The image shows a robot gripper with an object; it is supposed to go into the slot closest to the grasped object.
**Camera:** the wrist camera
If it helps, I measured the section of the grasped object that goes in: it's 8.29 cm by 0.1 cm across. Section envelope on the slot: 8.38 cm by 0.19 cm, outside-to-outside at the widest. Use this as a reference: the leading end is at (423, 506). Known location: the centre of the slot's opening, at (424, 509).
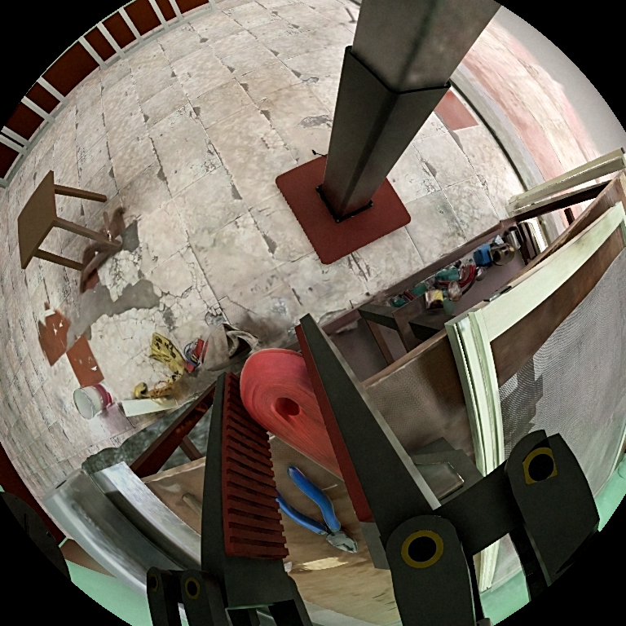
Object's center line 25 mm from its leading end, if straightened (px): (419, 499)
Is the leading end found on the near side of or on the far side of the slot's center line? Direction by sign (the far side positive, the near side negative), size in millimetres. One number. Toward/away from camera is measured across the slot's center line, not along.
-1.4
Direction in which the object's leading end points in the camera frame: [0.57, 0.74, 0.36]
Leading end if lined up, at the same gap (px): (422, 505)
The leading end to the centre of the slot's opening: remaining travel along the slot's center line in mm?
Can't tell exactly at this size: about 3 to 30 mm. A closer look would settle it.
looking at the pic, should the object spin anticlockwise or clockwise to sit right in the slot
anticlockwise
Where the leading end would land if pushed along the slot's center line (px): (425, 510)
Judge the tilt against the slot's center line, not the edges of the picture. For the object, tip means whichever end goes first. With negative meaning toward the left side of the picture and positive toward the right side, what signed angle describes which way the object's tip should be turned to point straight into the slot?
-7°
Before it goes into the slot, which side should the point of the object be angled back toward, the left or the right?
It should be angled back toward the left.
